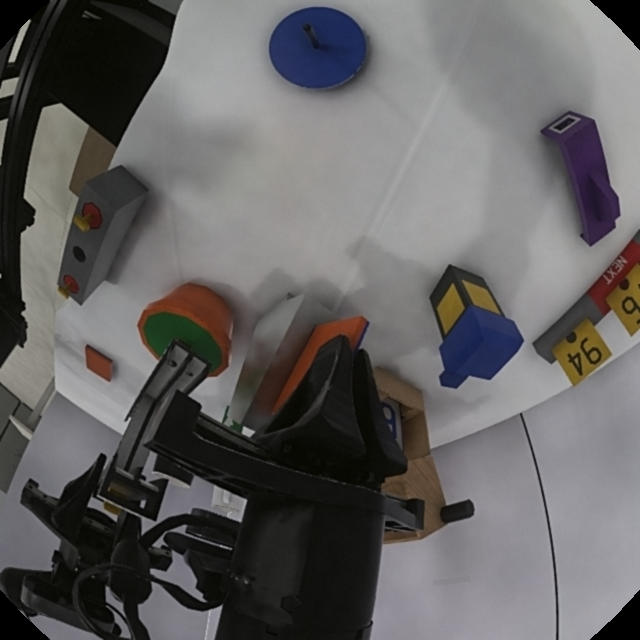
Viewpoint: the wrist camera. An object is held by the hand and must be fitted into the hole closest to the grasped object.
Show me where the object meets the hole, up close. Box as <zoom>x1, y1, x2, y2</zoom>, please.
<zoom>190, 280, 360, 450</zoom>
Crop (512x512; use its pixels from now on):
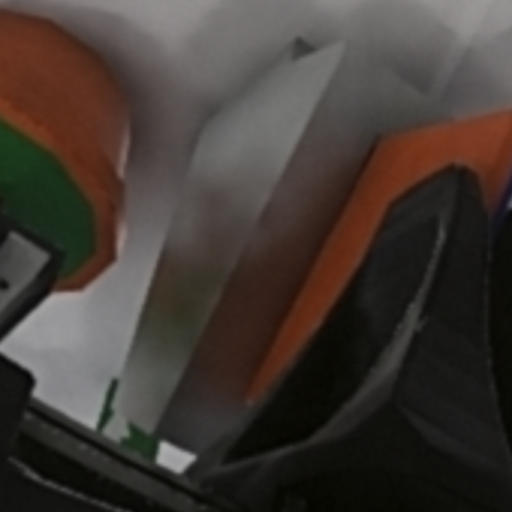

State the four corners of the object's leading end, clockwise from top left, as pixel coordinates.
(380, 136), (404, 154), (271, 415), (242, 399)

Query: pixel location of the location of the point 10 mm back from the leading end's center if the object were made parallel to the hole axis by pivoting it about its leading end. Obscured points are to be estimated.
(349, 272)

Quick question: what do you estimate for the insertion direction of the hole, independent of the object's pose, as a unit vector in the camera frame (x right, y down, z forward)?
[-0.55, 0.13, 0.83]

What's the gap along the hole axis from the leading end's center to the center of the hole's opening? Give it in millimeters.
0.3 mm

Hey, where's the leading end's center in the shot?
(327, 271)

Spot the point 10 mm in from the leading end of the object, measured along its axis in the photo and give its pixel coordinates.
(349, 271)

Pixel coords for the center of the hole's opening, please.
(325, 283)

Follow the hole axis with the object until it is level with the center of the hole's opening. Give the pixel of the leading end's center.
(327, 271)

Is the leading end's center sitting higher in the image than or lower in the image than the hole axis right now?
higher

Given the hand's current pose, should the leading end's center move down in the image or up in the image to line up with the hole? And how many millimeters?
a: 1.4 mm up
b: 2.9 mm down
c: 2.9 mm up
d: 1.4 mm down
b

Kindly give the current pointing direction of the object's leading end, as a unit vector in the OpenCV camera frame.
[-0.55, 0.14, 0.83]

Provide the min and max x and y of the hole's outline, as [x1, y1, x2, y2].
[243, 143, 399, 431]

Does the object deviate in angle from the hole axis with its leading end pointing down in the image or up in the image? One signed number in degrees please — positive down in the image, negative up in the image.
1

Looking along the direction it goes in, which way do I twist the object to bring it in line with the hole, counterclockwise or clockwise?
Twist it 2° counterclockwise.
